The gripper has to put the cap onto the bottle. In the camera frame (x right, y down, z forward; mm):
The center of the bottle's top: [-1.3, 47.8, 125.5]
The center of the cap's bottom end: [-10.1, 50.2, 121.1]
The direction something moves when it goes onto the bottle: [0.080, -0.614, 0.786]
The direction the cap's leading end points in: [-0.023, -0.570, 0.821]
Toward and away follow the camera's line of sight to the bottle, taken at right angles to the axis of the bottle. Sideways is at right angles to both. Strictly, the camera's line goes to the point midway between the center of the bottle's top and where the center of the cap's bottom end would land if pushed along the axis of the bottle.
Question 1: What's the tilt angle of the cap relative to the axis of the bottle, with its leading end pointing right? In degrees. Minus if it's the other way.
-5.6
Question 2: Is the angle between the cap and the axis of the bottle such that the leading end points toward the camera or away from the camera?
away
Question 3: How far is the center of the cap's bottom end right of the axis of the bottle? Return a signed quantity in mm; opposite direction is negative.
-8
